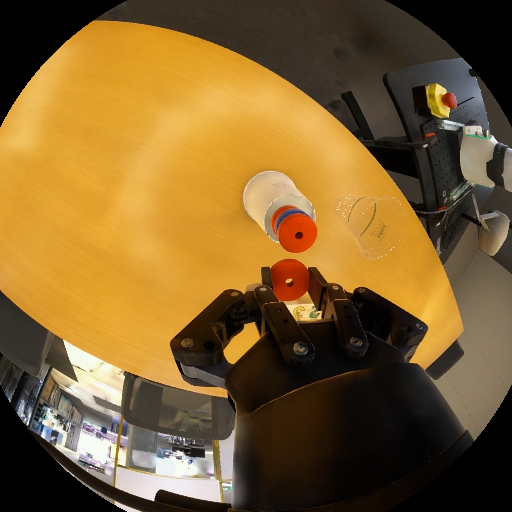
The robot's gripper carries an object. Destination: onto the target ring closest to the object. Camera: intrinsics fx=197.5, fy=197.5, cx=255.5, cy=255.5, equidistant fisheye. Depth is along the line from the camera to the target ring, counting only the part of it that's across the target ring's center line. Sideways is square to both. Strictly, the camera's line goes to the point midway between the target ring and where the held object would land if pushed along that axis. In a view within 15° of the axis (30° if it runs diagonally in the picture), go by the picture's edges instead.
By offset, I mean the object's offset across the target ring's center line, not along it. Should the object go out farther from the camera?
No
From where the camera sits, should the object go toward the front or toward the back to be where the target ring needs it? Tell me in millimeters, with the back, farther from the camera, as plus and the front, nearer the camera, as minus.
-19.2 mm
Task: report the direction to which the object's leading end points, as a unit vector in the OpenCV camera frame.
[-0.02, -0.31, 0.95]
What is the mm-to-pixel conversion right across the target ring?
1.1
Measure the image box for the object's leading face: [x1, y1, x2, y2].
[266, 258, 308, 296]
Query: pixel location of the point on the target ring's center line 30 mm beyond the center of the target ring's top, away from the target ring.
x=311, y=251
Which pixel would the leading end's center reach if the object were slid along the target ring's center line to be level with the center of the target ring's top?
x=282, y=265
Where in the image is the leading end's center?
x=287, y=278
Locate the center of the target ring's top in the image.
x=299, y=235
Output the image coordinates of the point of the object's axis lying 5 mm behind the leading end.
x=288, y=280
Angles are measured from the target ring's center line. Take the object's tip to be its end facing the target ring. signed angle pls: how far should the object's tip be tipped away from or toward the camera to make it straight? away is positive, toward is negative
-13°
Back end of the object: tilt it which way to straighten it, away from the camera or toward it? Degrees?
Away from the camera, 13°
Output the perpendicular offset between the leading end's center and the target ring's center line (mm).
34.0 mm
